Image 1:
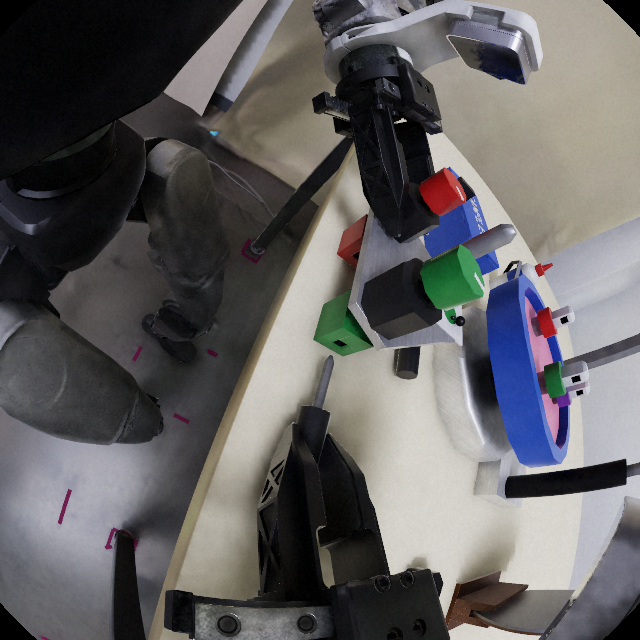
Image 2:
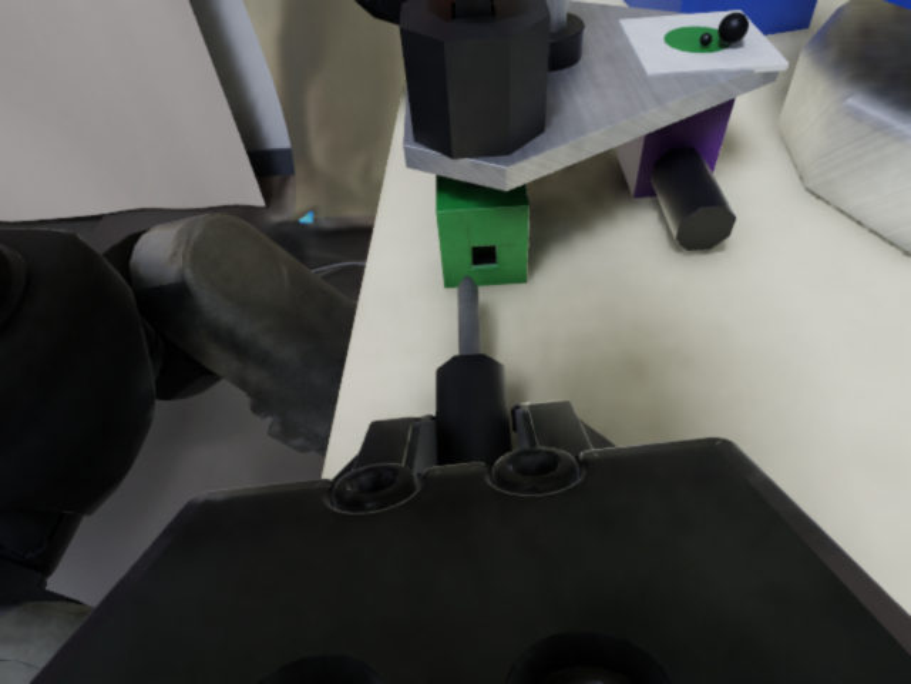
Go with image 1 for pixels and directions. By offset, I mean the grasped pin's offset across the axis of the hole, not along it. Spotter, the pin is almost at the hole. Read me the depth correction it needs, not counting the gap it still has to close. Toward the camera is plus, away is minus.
-3.9 mm

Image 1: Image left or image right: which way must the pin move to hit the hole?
Image right
